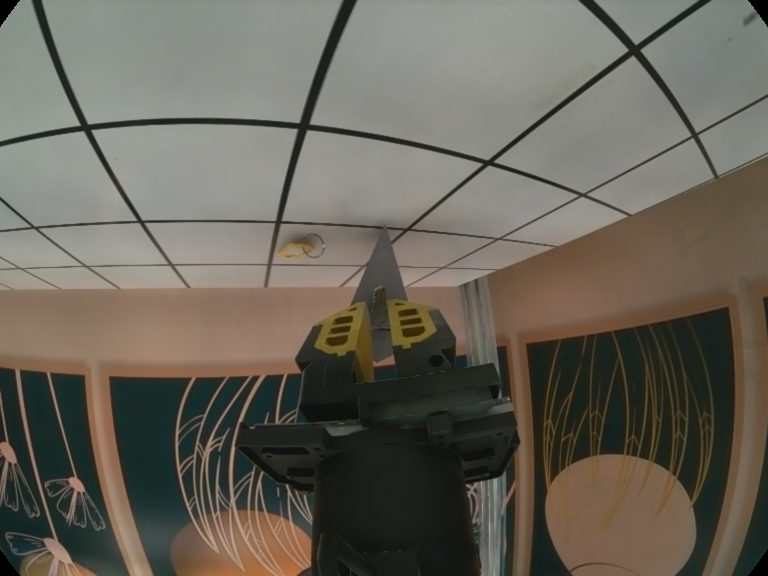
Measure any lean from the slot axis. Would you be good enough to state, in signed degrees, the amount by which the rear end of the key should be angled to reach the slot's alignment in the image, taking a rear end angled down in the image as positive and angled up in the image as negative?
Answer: +18.6°
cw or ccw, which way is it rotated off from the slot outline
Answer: ccw
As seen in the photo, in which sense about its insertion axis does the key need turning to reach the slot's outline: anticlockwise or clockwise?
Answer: clockwise
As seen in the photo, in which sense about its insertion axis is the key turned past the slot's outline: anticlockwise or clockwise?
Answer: anticlockwise
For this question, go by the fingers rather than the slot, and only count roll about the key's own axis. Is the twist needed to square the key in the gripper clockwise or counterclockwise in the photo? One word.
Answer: clockwise
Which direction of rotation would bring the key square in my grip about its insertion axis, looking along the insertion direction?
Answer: Clockwise
